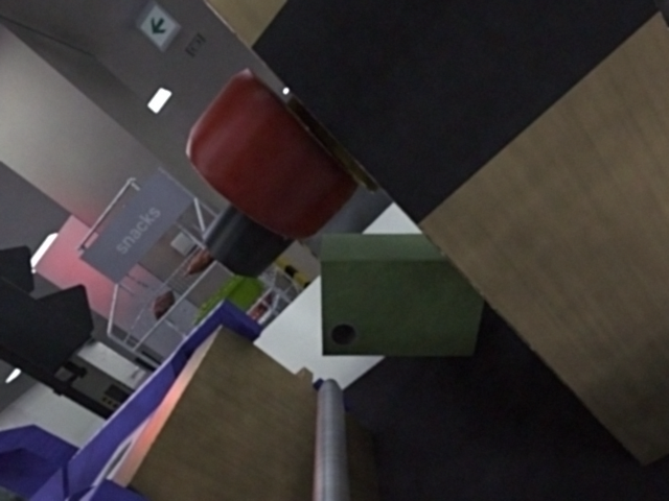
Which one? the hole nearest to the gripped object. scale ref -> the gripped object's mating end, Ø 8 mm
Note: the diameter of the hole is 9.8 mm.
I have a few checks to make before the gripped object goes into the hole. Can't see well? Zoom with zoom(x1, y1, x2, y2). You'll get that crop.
zoom(250, 310, 440, 500)
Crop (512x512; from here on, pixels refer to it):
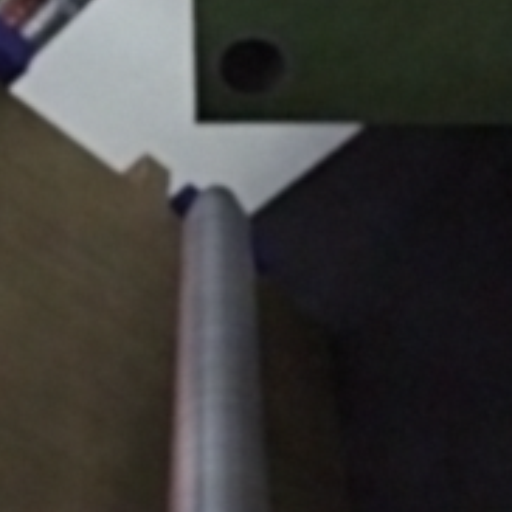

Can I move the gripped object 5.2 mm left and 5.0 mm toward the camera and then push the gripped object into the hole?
No. That move goes the wrong way. Tilt the gripped object's rear end 9 deg away from the camera, pivoting on its leading end. Move the gripped object 5.2 mm right and 5.0 mm toward the camera. Then push it straight in.

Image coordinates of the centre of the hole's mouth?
[252, 66]

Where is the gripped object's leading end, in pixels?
[216, 200]

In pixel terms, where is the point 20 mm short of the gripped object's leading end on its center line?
[218, 328]

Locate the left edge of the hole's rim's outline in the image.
[218, 67]

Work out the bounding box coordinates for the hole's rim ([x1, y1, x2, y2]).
[218, 37, 285, 93]

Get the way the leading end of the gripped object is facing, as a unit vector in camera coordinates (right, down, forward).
[-0.02, -0.21, 0.98]

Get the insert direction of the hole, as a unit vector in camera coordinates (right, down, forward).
[-0.01, -0.35, 0.94]

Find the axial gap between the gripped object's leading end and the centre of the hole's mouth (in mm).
20.2 mm

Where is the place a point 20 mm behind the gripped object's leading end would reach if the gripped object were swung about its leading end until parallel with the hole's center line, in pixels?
[215, 352]
